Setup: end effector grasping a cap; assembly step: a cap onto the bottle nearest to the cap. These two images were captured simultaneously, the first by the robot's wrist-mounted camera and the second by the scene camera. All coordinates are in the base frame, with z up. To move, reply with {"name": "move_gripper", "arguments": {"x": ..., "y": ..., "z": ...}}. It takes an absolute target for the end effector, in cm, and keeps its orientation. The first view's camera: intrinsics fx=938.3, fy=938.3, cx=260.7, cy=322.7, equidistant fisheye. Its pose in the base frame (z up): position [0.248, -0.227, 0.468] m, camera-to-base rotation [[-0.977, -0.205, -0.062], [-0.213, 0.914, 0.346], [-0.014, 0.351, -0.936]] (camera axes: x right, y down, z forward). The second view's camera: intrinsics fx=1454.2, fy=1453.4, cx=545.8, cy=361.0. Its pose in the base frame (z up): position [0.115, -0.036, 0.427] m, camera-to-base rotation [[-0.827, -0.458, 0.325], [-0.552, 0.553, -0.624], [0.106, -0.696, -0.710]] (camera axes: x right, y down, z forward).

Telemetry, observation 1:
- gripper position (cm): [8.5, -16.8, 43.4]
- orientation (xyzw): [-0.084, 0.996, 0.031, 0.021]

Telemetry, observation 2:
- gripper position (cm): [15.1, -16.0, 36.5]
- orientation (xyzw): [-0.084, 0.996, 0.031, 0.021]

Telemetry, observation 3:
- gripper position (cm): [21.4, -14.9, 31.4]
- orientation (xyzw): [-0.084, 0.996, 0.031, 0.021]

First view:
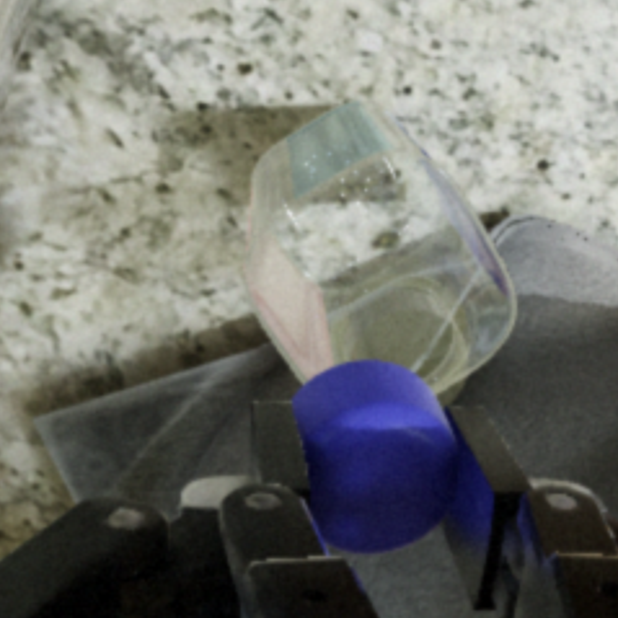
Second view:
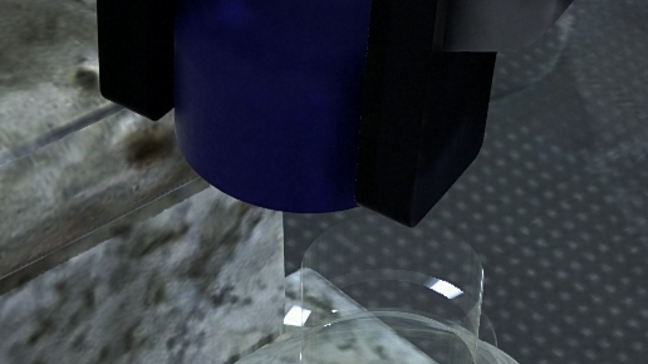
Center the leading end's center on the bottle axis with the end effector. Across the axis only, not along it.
{"name": "move_gripper", "arguments": {"x": 20.3, "y": -15.6, "z": 31.4}}

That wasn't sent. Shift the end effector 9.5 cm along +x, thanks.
{"name": "move_gripper", "arguments": {"x": 30.9, "y": -14.9, "z": 31.4}}

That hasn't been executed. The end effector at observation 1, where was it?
[8.5, -16.8, 43.4]
